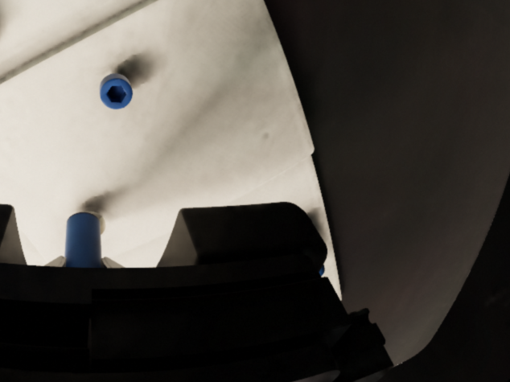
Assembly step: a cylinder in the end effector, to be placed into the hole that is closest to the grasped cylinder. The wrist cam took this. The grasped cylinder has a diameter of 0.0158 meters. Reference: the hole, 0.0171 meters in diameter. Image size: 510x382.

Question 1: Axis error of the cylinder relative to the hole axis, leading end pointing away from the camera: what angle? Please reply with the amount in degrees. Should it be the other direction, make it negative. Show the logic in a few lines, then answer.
Leading end at [83, 223]
20 mm back along its center line: [83, 254]
If it were straight, that would be at [83, 250]
The difference has a component of 4.0 px farther from the camera
At about 1.72 px/mm, that's 4.0 / 1.72 = 2.3 mm
Its back end leans asin(2.3 / 20) = 7° that way, so its leading end points closer to the camera
Answer: -7
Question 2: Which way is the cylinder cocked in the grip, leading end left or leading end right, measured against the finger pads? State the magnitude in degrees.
0 deg
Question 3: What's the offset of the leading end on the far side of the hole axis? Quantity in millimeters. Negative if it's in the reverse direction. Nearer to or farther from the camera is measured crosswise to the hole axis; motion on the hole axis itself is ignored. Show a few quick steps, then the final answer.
Leading end at [83, 223], hole at [88, 225]
Gap along the axis ≈ 7.2 mm
Pushed straight in, it lands at [83, 215]
Its miss has a component of 10.4 px closer to the camera
Scale that way ≈ 1.62 px/mm
Offset = 10.4 / 1.62 = 6.4 mm
Answer: -6.4
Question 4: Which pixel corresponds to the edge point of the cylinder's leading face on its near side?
[83, 211]
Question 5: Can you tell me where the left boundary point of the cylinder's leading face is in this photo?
[66, 223]
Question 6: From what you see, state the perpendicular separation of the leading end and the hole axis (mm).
6.8 mm
